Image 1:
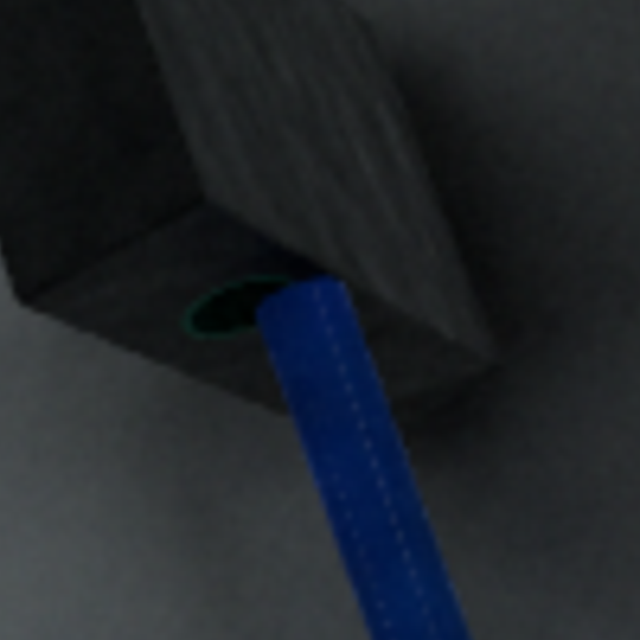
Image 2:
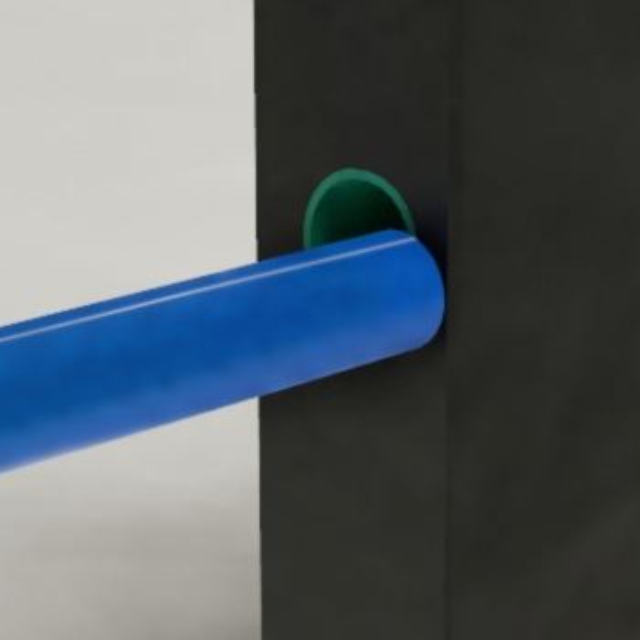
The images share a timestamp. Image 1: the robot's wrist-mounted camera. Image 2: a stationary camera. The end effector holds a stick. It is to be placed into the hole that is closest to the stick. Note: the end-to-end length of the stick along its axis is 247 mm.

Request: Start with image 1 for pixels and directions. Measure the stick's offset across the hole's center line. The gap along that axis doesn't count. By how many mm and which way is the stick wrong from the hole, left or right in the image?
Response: 5 mm right
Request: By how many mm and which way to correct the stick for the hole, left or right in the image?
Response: 5 mm left
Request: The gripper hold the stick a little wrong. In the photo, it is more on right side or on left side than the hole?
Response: Right side
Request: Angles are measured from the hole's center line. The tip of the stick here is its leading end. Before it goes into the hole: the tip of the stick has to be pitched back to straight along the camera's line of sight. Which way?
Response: Away from the lens
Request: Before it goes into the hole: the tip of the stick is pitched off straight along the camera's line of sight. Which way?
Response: Toward the lens
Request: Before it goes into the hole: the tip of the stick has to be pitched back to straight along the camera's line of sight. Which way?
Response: Away from the lens
